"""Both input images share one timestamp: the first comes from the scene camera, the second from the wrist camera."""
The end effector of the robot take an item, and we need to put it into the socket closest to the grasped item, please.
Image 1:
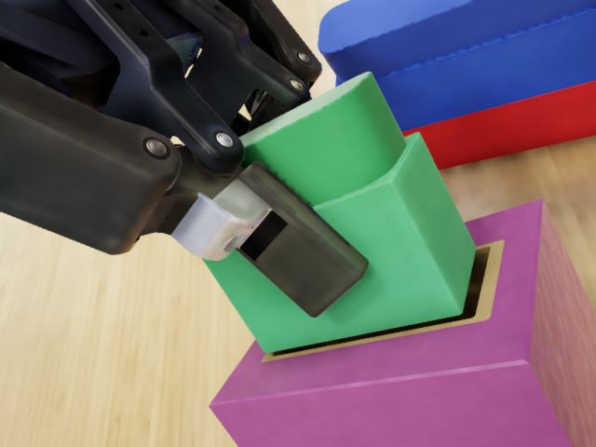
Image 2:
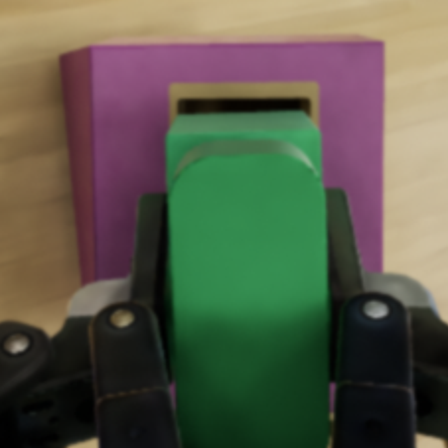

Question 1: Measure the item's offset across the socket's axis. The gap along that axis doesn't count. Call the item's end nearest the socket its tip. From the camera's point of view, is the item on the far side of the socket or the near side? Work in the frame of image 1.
The far side
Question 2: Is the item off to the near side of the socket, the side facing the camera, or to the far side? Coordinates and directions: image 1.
far
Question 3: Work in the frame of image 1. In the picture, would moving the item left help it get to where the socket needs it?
No
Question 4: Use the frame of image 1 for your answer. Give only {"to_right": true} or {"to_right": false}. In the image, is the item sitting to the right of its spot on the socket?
{"to_right": false}
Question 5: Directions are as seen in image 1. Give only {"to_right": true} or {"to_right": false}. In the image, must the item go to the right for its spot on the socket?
{"to_right": true}
